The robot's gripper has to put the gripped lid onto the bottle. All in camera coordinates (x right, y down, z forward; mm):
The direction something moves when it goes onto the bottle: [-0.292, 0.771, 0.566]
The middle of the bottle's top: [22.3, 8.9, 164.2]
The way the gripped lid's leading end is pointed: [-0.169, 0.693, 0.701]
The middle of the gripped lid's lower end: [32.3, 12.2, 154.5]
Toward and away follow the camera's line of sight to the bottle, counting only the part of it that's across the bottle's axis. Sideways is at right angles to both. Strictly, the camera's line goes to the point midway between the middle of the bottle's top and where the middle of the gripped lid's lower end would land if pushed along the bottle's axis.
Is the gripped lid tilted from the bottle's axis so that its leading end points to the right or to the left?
Right
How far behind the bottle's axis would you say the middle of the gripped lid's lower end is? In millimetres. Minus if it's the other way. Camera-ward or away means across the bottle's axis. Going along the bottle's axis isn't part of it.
-5.2
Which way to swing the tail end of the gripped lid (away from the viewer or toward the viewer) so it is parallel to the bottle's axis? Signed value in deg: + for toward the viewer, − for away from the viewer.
-11
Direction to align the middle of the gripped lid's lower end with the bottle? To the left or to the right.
Left
